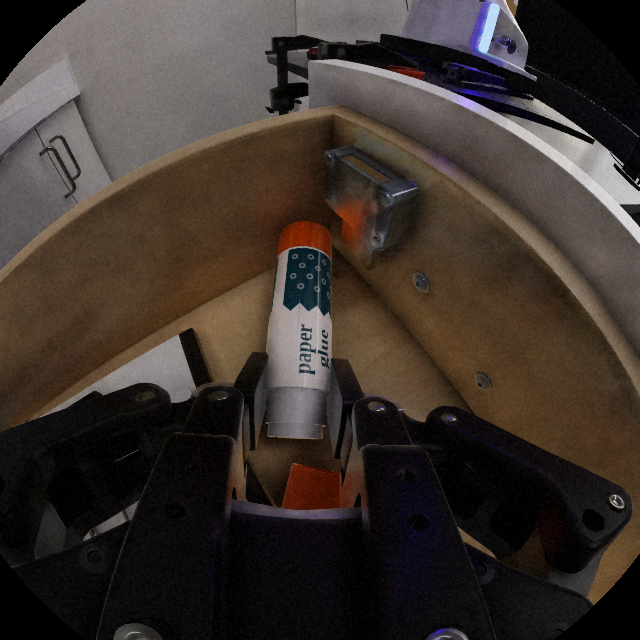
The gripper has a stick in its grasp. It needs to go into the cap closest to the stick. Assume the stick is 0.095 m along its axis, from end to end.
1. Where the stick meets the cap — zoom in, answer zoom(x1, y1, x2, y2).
zoom(140, 180, 460, 500)
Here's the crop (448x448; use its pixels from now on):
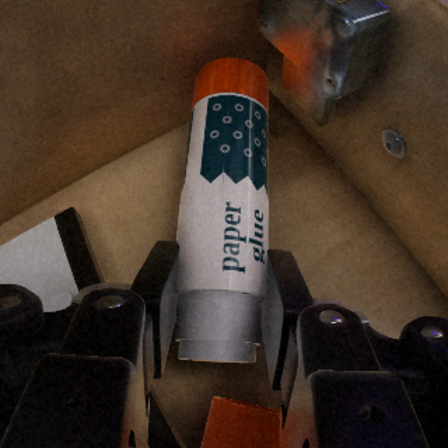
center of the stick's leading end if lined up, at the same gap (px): [271, 375]
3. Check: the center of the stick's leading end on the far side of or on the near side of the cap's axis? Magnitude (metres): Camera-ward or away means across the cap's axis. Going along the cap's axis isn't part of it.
Can't tell exactly from this view: probably between 0.0120 m to the near side and 0.0080 m to the far side. A closer look or another angle would help.
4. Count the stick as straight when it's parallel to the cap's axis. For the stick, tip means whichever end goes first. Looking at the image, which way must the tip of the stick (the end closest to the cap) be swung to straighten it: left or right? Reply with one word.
left
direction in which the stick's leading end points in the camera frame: [-0.02, 0.90, -0.44]
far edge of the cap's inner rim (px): [260, 406]
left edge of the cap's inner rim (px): [219, 397]
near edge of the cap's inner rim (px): [266, 411]
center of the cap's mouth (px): [263, 408]
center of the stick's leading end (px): [217, 361]
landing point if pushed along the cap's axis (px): [207, 395]
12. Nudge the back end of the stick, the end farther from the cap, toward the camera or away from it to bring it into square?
Away from it
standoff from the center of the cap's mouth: 0.0097 m
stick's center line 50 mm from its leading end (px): [225, 193]
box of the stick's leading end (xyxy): [178, 358, 255, 362]
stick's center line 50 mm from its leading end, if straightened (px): [260, 200]
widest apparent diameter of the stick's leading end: 78 px
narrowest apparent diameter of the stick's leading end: 2 px
